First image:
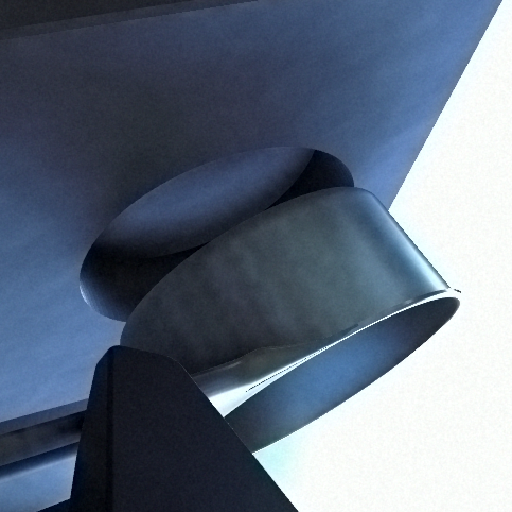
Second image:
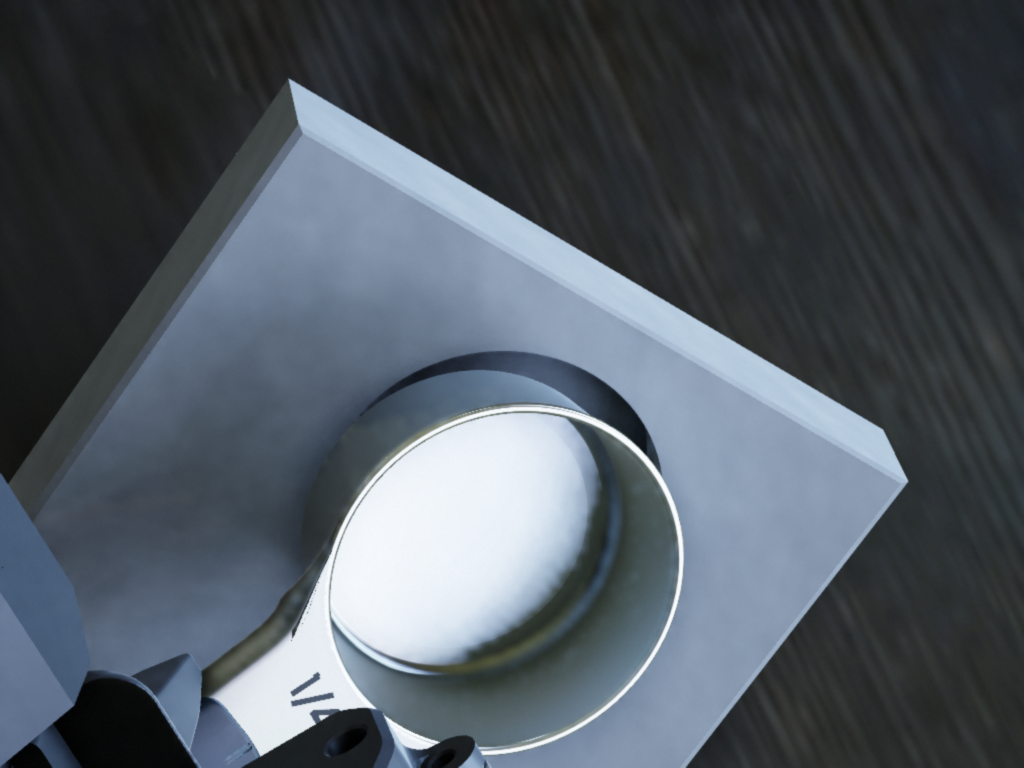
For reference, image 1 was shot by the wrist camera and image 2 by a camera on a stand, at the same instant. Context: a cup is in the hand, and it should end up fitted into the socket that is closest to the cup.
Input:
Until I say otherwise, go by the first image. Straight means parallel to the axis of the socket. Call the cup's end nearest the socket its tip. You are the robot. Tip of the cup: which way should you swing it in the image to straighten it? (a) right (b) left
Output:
a
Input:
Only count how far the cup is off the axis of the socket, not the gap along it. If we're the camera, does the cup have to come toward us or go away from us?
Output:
away from us
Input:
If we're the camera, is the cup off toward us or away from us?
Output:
toward us
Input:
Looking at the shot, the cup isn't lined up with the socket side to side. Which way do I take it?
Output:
Left
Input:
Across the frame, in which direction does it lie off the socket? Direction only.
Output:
right
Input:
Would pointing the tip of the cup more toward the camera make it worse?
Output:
Yes
